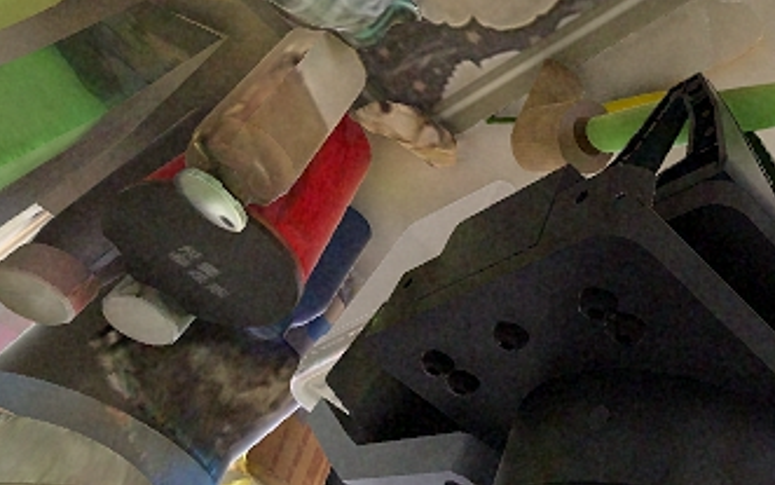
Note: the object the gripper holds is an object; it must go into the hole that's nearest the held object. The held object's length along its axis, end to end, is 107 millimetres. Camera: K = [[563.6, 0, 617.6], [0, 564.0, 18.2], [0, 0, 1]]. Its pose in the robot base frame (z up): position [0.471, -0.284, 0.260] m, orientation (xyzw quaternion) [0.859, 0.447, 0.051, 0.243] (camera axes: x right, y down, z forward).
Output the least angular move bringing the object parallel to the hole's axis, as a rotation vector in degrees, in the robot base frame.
[0, 2, -4]

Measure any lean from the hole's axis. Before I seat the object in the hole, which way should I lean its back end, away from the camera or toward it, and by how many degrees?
Away from the camera, by 2.6 degrees.

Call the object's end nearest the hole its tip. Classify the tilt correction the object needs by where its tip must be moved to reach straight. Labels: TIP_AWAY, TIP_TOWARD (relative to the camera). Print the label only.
TIP_TOWARD

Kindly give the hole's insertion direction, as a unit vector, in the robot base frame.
[0.00, -0.88, -0.48]

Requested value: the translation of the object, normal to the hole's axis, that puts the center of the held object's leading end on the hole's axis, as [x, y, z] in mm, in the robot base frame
[-0.3, -0.1, 0.2]

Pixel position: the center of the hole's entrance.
[588, 136]

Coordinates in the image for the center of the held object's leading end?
[596, 135]

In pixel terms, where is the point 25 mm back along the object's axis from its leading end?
[634, 129]

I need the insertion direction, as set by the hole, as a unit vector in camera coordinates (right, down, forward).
[-0.64, 0.20, 0.75]

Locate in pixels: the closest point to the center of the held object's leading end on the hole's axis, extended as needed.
[595, 135]

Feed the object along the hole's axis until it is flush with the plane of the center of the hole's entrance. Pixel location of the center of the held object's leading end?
[589, 136]

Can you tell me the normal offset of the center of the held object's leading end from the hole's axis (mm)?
0.4
